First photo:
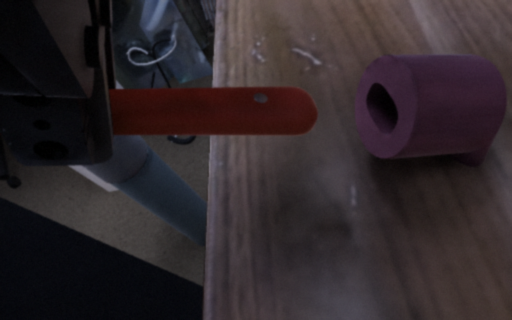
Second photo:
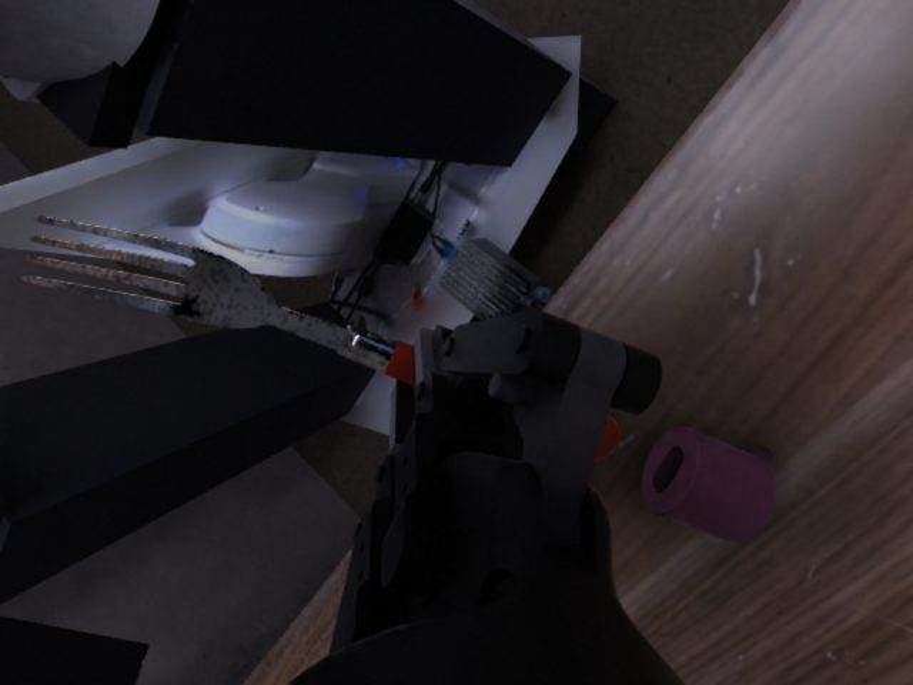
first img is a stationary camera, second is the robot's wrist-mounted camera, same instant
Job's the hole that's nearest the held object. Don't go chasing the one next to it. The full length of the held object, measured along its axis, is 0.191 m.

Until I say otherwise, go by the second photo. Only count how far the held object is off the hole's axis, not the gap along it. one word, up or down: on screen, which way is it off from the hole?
up

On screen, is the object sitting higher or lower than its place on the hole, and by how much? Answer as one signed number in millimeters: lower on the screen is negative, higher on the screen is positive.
+2 mm

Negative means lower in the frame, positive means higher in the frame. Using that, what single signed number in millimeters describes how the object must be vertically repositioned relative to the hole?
-2 mm

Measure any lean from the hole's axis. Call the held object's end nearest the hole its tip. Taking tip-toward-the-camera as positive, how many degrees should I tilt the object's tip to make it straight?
3 degrees

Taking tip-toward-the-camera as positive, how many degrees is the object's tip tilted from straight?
-3 degrees

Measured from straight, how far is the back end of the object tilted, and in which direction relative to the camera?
3°, toward the camera
